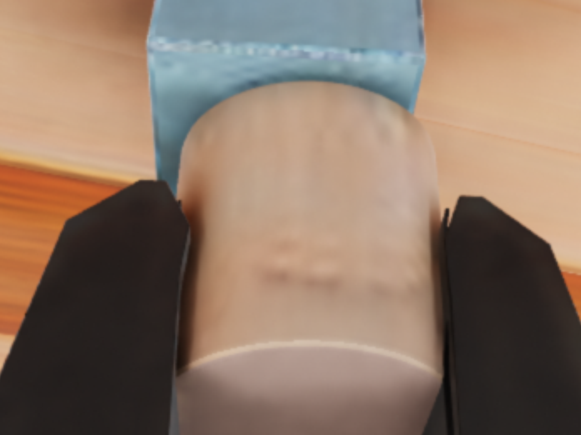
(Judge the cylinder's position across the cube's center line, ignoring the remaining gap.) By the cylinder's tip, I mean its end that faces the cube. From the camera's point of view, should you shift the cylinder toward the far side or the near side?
The near side
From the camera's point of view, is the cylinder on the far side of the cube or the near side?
The far side
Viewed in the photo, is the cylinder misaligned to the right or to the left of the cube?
Right
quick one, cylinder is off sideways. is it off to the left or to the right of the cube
to the right
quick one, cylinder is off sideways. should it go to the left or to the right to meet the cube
to the left
